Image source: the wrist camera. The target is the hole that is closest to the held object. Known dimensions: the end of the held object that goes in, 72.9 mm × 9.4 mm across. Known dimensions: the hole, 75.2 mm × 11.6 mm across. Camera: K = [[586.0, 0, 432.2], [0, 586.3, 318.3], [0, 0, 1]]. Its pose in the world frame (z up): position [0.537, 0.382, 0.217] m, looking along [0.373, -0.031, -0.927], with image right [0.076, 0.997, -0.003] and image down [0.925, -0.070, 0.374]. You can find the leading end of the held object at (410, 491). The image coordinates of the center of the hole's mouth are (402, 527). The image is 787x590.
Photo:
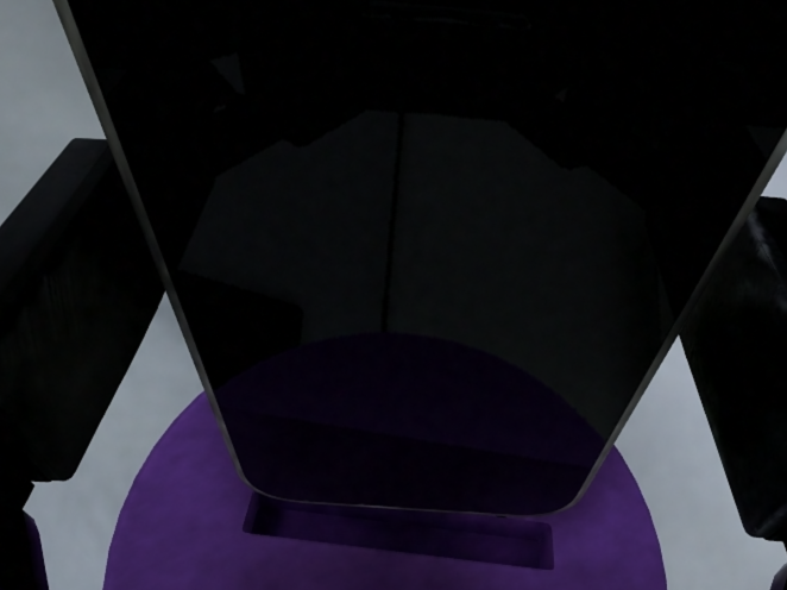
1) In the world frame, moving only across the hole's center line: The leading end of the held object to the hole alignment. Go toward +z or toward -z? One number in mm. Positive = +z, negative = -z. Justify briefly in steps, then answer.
Move to the right ≈ 0.5 mm, along [0.29, 0.95, 0.13]
Move away from the viewer ≈ -3.1 mm, along [-0.40, 0.24, -0.89]
z: 0.5 × 0.13 + -3.1 × -0.89 = 2.8 mm
Final answer: 2.8
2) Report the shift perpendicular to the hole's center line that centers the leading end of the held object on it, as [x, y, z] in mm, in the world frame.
[1.4, -0.3, 2.8]
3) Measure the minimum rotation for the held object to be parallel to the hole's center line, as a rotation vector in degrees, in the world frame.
[-2, 1, -4]
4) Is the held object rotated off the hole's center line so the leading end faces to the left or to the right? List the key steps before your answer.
Leading end at (410, 491)
50 mm back along its center line: (421, 359)
If it were straight, that would be at (443, 362)
The difference has a component of 21.7 px to the left
At about 5.99 px/mm, that's 21.7 / 5.99 = 3.6 mm
Its back end leans asin(3.6 / 50) = 4° that way, so its leading end points to the right
Final answer: Right
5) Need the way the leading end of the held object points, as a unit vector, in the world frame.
[0.89, -0.14, -0.44]
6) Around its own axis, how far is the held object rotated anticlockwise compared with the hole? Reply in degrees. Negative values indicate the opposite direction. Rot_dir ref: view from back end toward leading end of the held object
2
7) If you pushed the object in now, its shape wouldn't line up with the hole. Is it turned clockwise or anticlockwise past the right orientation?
It's turned anticlockwise past it.
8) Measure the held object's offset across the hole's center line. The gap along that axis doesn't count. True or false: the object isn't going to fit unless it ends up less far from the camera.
True
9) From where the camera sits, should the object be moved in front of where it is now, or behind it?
in front
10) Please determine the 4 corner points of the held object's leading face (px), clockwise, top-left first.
(283, 464), (537, 481), (541, 519), (274, 502)
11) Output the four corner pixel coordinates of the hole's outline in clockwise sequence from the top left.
(254, 485), (551, 523), (554, 570), (240, 532)
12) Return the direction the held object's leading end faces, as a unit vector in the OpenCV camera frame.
[-0.07, 0.66, 0.75]
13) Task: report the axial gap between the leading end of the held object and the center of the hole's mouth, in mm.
13.5
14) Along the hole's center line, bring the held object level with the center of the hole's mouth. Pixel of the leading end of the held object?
(404, 515)
